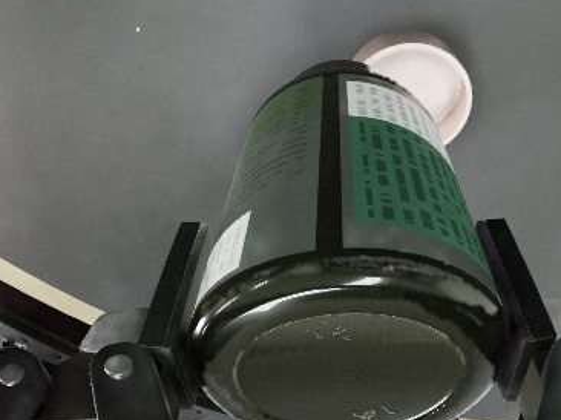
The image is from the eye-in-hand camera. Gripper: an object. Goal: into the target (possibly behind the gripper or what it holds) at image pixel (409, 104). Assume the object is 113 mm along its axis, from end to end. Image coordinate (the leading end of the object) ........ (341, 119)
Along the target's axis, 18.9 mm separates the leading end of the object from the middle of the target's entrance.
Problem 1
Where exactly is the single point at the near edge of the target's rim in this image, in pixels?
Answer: (402, 48)

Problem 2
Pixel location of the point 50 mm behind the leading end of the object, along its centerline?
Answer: (344, 198)

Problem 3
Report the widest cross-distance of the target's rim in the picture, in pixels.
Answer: 117 px

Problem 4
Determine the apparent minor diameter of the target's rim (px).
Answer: 103 px

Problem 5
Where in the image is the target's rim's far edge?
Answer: (414, 153)

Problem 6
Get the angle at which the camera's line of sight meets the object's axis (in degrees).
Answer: 27°

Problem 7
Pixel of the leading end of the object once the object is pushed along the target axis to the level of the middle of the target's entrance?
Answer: (341, 96)

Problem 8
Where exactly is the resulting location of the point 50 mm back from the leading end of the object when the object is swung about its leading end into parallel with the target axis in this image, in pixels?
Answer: (342, 202)

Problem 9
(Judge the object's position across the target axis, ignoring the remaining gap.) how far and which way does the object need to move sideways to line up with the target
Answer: 27.1 mm right

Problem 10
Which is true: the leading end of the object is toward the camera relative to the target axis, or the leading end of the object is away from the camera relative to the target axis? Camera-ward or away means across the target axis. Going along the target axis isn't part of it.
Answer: toward

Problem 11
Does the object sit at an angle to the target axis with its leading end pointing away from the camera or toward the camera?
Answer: away

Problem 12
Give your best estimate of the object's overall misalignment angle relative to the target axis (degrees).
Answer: 2°
